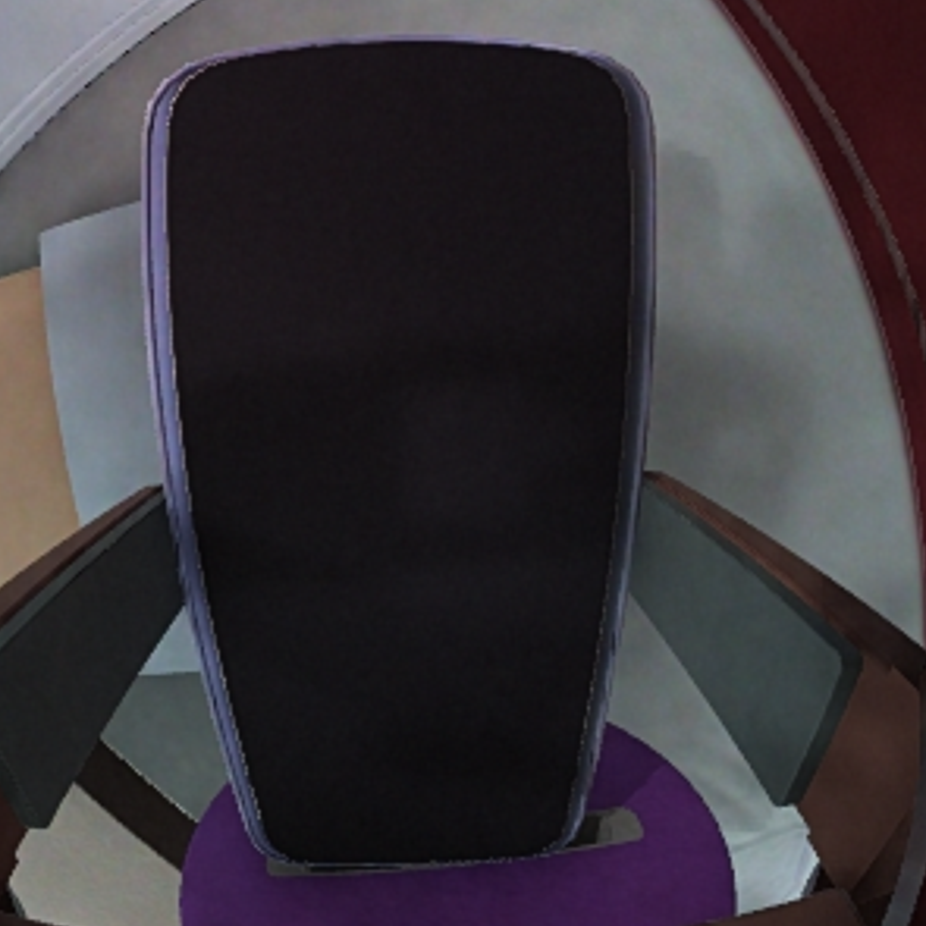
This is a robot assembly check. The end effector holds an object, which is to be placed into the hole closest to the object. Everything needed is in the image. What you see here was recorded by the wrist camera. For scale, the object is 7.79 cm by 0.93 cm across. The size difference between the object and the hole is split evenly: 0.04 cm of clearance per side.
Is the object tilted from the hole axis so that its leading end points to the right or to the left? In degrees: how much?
Left, 1°
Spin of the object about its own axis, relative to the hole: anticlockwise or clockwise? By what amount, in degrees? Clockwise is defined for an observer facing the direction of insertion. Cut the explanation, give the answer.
Clockwise, 3°
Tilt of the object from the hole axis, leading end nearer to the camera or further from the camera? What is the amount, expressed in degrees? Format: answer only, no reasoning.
0°
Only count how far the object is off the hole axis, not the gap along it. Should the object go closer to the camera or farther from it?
Farther
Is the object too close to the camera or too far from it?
Too close
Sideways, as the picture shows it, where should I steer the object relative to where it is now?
Further right
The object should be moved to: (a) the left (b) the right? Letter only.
b
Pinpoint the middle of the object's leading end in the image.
(416, 855)
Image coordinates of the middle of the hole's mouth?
(459, 846)
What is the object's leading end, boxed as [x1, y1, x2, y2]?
[282, 836, 547, 870]
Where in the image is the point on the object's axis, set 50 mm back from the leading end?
(409, 687)
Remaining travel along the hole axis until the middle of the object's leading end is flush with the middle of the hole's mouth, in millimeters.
0.4 mm
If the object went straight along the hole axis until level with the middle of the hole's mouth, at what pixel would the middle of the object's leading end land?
(416, 856)
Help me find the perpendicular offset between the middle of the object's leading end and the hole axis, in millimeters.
10.9 mm
